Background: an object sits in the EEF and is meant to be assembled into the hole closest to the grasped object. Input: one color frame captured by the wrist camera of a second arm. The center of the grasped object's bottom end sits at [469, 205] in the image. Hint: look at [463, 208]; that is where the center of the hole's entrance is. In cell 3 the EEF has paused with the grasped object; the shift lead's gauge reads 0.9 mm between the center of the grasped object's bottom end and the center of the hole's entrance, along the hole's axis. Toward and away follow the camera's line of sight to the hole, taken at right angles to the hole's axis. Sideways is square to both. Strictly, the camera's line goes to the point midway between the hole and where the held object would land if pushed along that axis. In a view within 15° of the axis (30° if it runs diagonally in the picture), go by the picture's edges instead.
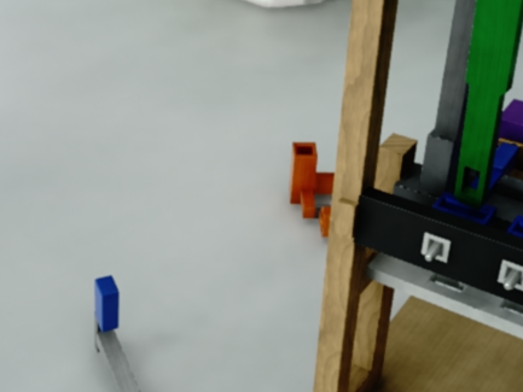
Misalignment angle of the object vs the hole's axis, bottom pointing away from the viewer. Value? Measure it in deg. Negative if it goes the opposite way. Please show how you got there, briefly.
If it were straight, the object would be seen about 58° from end-on
It's seen about 52° from end-on
Its rear end leans 58 - 52 = 6° toward the viewer, so its bottom points away from the viewer
=> 6
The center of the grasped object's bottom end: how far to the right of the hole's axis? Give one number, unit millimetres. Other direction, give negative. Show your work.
Bottom at [469, 205], hole at [463, 208]
Gap along the axis ≈ 0.9 mm
Pushed straight in, it lands at [468, 207]
Its miss has a component of 4.9 px to the right
Scale that way ≈ 2.61 px/mm
Offset = 4.9 / 2.61 = 1.9 mm
=> 1.9
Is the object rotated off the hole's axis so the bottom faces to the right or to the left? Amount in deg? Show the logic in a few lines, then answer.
Bottom at [469, 205]
50 mm back along its center line: [485, 100]
If it were straight, that would be at [491, 95]
The difference has a component of 4.3 px to the left
At about 2.83 px/mm, that's 4.3 / 2.83 = 1.5 mm
Its rear end leans asin(1.5 / 50) = 2° that way, so its bottom points to the right
=> right, 2 degrees
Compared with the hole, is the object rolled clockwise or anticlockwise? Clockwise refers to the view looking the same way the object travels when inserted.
clockwise
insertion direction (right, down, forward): [0.02, 0.85, 0.53]
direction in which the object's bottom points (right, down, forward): [0.09, 0.80, 0.59]
